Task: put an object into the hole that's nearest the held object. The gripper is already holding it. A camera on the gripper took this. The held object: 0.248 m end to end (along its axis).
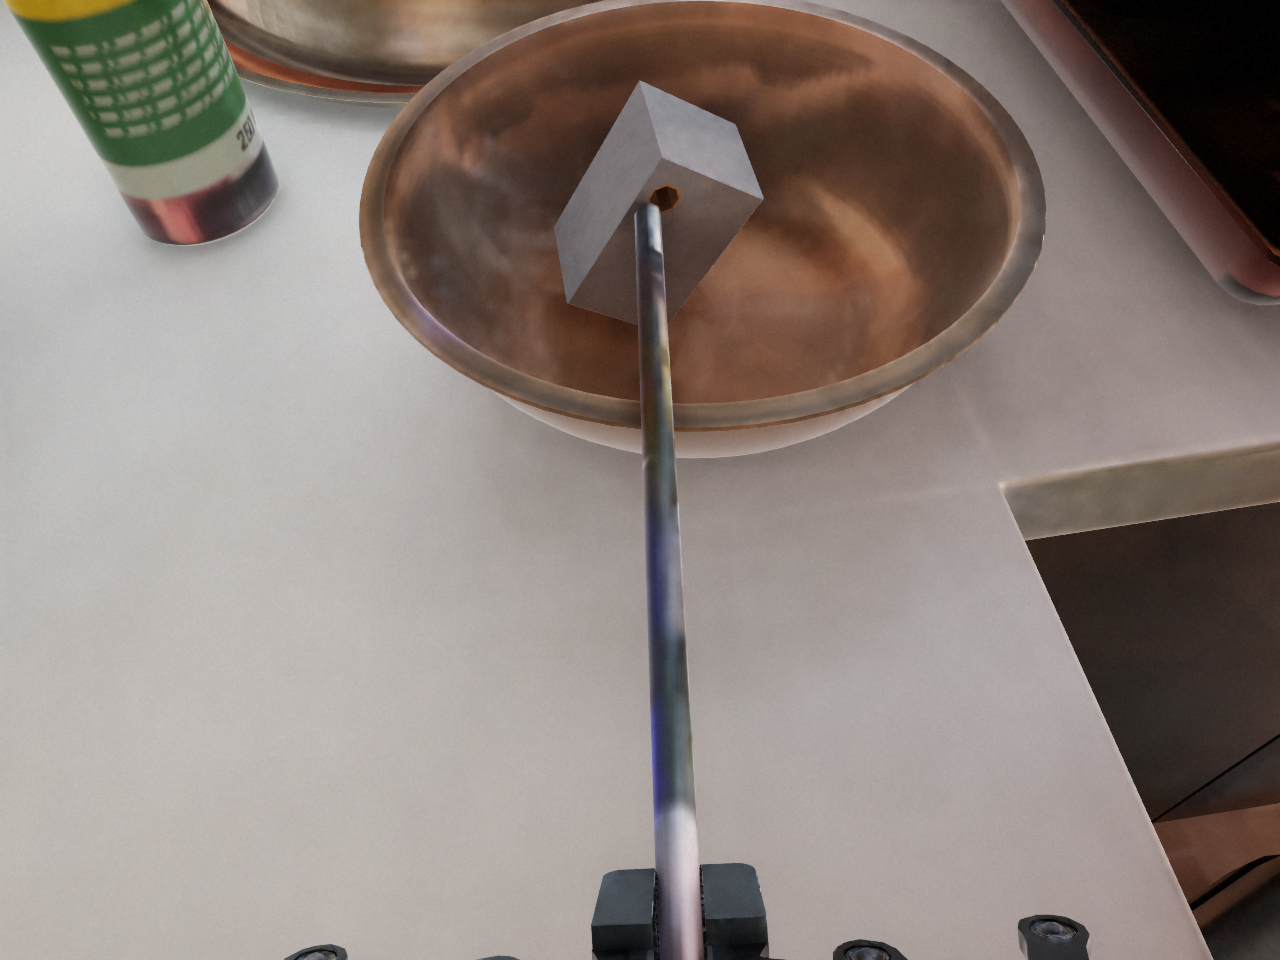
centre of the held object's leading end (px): (647, 214)
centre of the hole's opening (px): (663, 199)
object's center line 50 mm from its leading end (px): (651, 299)
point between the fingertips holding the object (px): (682, 925)
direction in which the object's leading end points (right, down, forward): [-0.01, -0.67, 0.74]
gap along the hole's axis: 2 mm
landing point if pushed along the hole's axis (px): (646, 210)
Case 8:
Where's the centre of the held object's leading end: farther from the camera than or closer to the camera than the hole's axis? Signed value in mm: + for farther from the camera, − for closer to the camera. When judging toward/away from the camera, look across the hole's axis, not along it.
2
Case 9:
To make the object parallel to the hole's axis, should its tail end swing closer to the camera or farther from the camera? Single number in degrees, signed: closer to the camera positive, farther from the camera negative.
-14
